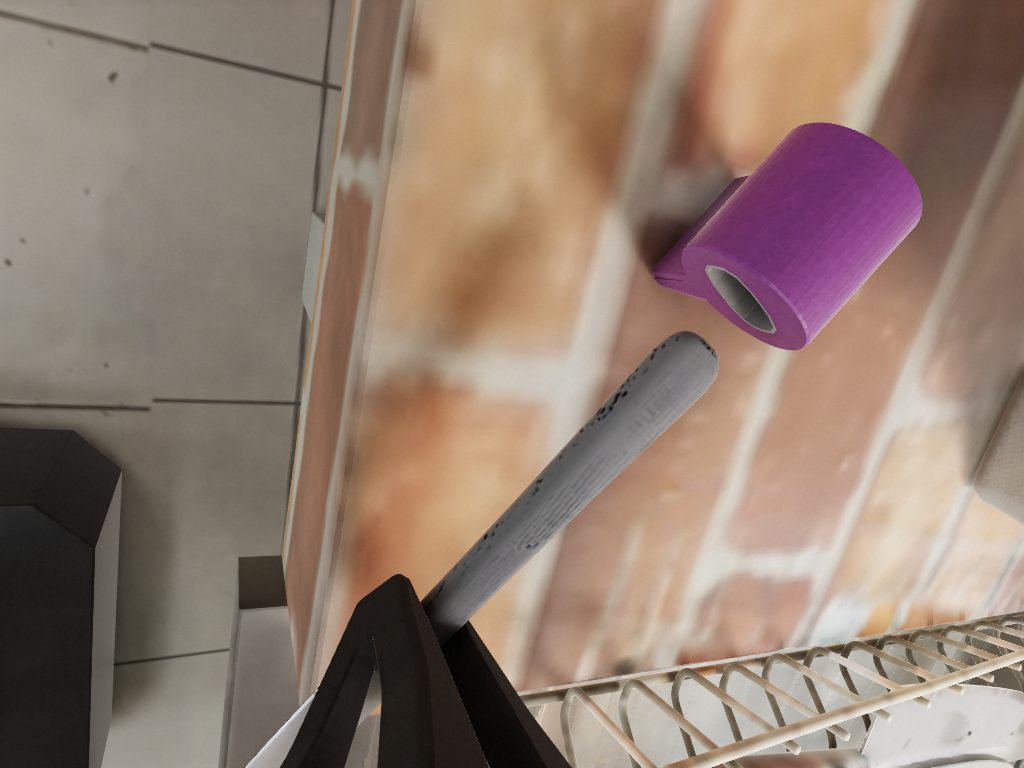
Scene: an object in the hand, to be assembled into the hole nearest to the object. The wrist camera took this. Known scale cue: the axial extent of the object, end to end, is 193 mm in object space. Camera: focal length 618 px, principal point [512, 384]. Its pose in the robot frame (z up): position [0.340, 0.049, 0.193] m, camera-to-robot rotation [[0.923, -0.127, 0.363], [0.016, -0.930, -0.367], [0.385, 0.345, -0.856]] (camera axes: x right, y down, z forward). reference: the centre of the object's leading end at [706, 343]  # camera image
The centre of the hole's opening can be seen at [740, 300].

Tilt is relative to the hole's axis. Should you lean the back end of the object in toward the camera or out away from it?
toward
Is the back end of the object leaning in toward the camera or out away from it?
away
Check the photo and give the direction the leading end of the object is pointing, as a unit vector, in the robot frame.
[0.67, 0.73, 0.12]
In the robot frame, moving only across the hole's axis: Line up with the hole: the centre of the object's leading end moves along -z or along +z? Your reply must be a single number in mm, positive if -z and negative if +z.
0
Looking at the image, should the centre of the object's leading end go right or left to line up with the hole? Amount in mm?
Left, 1 mm
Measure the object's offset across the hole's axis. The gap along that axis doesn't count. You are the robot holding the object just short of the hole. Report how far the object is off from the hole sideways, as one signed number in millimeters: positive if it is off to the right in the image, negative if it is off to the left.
+1 mm
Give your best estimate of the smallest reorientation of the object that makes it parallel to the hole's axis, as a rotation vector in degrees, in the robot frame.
[-5, 5, -3]
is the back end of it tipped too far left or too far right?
left
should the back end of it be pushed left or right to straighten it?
right
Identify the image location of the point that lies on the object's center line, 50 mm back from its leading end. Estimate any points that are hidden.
[541, 511]
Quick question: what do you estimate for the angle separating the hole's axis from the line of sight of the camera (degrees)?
71°
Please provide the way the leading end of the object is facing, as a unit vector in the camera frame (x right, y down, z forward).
[0.68, -0.72, -0.12]
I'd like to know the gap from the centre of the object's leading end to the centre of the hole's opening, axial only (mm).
11 mm
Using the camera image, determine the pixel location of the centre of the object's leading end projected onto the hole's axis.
[703, 340]
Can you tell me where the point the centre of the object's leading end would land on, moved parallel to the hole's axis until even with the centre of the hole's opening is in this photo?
[743, 302]
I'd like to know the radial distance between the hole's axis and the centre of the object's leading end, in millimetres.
1 mm
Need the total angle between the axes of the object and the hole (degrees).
7°
